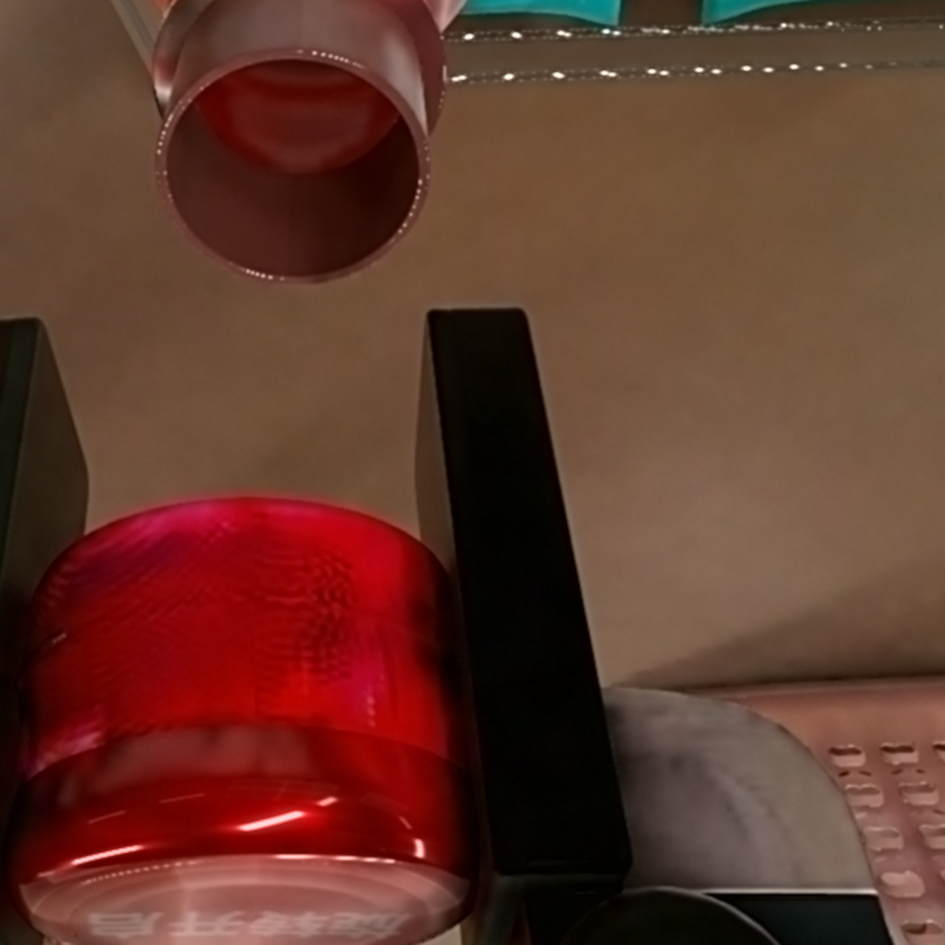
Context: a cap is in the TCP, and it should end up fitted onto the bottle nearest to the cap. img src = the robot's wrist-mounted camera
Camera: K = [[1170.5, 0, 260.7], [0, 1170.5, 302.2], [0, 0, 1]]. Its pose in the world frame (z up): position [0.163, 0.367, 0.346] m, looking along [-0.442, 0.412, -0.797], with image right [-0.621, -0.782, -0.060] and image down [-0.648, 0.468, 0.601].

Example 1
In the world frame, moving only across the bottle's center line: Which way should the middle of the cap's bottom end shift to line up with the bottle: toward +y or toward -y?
-y
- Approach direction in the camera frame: [0.06, -0.60, 0.80]
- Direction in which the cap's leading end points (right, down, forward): [-0.02, -0.74, 0.67]
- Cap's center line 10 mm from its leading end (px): (247, 758)
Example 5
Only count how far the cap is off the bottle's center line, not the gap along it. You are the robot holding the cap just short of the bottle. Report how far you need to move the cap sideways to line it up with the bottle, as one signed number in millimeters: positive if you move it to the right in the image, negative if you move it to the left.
+1 mm
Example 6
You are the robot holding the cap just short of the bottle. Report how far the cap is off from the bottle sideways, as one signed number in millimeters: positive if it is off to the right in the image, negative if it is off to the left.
-1 mm
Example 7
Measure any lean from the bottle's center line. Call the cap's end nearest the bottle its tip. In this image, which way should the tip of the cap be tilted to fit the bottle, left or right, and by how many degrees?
Right, 5 degrees
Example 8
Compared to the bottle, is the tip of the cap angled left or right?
Left.
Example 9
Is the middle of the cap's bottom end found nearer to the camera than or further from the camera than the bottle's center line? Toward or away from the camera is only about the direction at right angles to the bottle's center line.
Further
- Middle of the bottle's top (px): (291, 176)
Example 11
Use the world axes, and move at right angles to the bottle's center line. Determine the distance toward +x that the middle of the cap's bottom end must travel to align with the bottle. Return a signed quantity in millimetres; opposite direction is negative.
8
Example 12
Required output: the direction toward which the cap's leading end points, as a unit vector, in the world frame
[0.20, -0.05, -0.98]
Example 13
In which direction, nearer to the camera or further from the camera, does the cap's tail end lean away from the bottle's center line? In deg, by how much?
11° further
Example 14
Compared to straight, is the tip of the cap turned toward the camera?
Yes
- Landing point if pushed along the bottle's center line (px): (273, 285)
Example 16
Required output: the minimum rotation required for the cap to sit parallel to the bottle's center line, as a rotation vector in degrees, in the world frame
[3, 11, 0]
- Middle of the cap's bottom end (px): (245, 608)
